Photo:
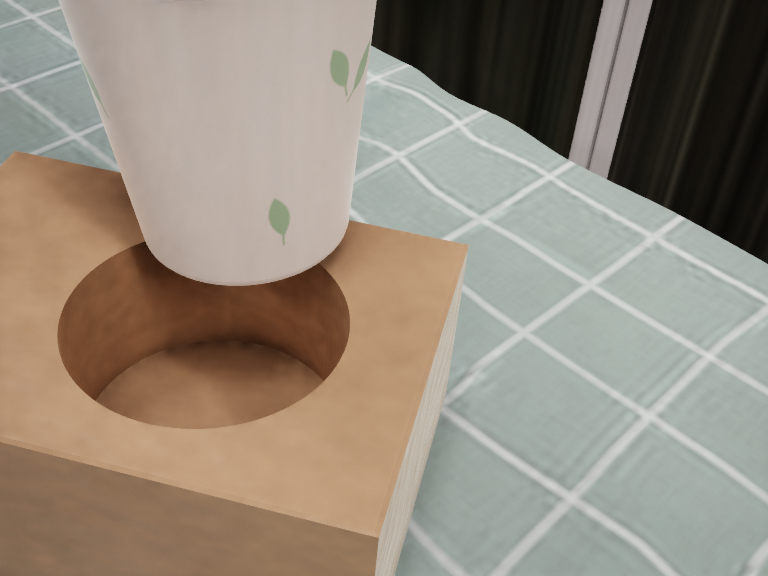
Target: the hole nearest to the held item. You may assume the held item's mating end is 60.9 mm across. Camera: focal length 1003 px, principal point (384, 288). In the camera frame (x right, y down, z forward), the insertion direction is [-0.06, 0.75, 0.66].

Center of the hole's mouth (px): (206, 319)
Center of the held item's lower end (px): (247, 226)
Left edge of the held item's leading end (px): (146, 234)
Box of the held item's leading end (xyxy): [146, 171, 347, 289]
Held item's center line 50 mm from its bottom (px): (228, 44)
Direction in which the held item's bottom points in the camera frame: [0.00, 0.77, 0.64]
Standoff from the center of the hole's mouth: 2 mm
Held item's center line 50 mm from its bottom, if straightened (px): (242, 47)
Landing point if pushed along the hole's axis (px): (247, 231)
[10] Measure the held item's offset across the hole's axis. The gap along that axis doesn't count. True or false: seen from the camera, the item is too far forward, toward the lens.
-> False
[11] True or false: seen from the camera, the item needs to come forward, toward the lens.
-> True
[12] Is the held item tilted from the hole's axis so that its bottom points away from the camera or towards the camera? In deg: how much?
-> Towards, 2 deg
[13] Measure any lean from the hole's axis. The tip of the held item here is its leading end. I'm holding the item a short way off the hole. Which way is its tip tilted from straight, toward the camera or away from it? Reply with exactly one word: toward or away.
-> toward
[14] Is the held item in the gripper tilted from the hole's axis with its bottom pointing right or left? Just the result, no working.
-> Right
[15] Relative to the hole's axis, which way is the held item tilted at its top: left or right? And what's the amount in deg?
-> Left, 3 deg
